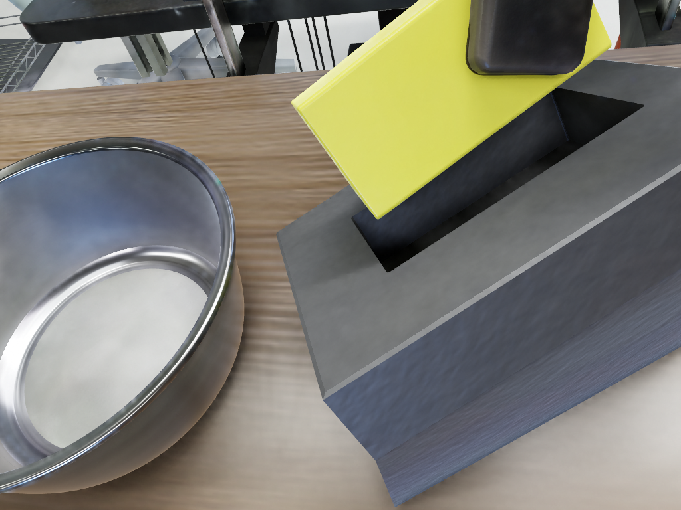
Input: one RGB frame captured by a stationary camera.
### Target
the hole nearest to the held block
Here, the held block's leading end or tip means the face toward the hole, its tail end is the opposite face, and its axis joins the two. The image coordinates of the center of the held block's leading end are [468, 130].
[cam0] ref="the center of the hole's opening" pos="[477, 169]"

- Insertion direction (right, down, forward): [0.51, 0.73, 0.46]
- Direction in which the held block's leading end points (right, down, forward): [0.58, 0.74, 0.34]
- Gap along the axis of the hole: 10 mm
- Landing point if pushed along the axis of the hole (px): [484, 164]
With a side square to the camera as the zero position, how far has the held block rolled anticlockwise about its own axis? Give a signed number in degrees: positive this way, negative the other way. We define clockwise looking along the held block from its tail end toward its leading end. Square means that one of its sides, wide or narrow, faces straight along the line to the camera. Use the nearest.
15
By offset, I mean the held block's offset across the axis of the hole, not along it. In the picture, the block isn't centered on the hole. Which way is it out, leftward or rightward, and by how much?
Rightward, 2 mm
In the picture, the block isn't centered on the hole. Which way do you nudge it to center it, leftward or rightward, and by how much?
Leftward, 2 mm
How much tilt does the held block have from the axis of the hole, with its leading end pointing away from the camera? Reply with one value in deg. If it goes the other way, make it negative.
-6
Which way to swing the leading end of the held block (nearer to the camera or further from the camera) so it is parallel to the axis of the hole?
Further
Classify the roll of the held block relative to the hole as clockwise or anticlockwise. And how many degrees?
Clockwise, 1°
